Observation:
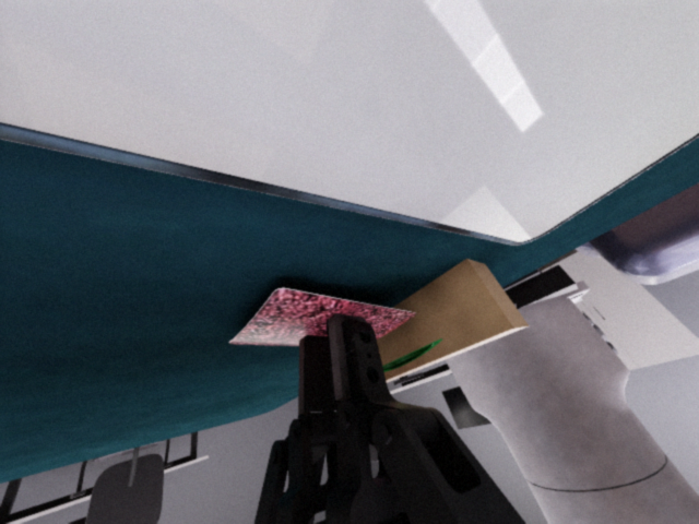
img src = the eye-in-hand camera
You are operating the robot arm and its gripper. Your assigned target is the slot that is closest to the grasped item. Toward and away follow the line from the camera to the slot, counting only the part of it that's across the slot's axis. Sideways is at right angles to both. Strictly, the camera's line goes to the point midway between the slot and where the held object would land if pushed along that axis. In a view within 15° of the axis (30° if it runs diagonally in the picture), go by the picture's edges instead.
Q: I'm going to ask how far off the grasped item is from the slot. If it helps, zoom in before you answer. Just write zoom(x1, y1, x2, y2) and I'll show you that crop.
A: zoom(220, 190, 490, 460)
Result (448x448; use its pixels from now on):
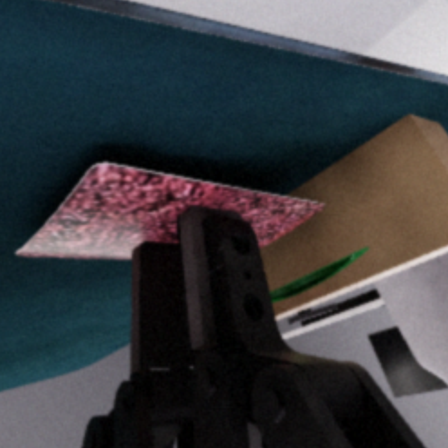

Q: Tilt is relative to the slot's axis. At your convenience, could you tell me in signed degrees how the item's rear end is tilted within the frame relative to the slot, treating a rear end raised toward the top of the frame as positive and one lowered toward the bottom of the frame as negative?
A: +6°

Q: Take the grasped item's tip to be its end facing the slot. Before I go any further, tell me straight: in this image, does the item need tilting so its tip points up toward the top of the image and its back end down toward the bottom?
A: Yes

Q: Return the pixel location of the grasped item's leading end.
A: [273, 238]

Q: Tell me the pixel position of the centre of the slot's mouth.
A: [298, 286]

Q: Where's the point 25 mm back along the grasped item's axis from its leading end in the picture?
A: [226, 234]

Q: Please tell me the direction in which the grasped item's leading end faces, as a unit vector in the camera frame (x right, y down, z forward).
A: [0.76, 0.24, 0.60]

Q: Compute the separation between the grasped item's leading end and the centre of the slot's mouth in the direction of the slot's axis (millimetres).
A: 12.9

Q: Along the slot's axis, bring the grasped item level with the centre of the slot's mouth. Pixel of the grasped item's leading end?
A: [293, 236]
